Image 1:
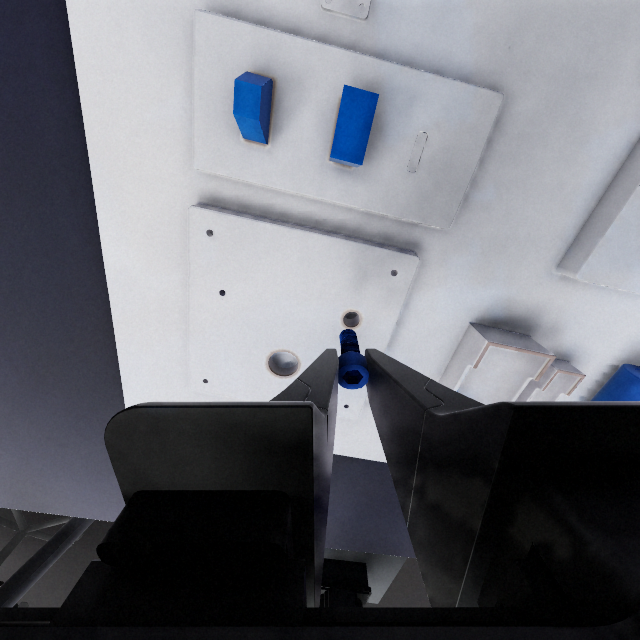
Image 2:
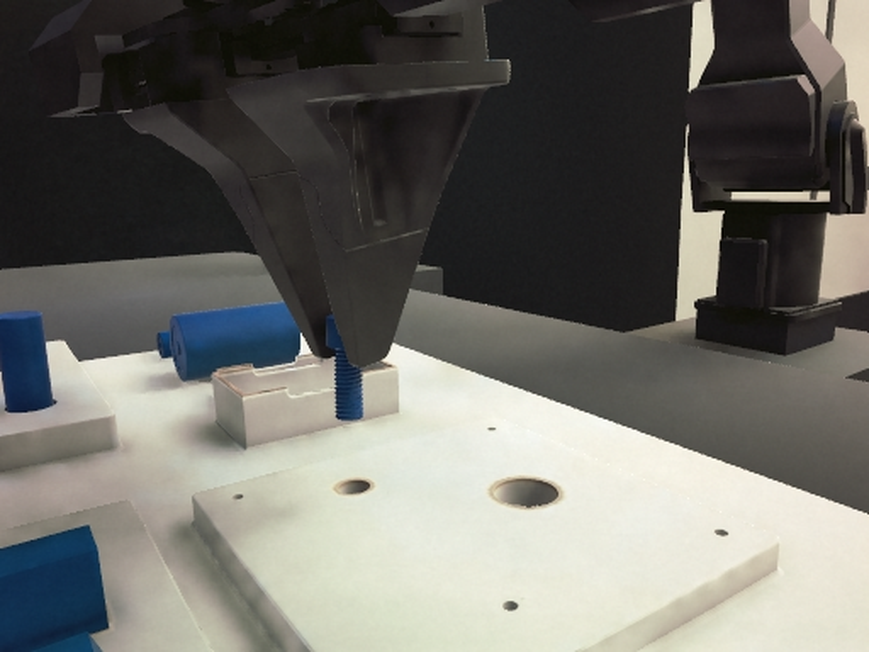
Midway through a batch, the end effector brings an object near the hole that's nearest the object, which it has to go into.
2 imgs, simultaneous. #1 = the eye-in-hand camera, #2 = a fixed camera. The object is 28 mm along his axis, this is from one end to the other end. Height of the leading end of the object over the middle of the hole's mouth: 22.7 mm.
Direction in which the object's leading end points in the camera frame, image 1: [0.02, -0.50, 0.87]
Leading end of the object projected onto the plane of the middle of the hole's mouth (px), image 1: (345, 313)
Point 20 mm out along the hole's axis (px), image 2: (351, 420)
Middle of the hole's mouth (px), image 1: (351, 319)
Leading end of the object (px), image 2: (349, 417)
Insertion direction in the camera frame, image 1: [0.02, -0.46, 0.89]
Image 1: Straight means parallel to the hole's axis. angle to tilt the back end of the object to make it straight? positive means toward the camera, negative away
+3°
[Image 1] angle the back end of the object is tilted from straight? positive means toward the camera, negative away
-3°
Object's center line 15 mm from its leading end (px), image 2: (349, 363)
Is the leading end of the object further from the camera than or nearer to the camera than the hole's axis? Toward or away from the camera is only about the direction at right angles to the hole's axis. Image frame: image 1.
Nearer
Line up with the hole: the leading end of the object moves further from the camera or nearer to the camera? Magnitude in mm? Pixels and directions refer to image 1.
Further, 4.0 mm
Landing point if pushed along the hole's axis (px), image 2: (353, 494)
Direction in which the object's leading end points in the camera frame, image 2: [-0.01, 0.99, 0.17]
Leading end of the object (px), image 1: (347, 335)
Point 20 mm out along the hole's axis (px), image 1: (354, 339)
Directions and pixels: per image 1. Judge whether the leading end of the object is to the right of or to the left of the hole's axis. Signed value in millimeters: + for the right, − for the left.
-3.0
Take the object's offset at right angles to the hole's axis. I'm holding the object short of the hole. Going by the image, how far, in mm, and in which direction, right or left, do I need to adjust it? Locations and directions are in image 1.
3.0 mm, right
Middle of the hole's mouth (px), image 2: (354, 486)
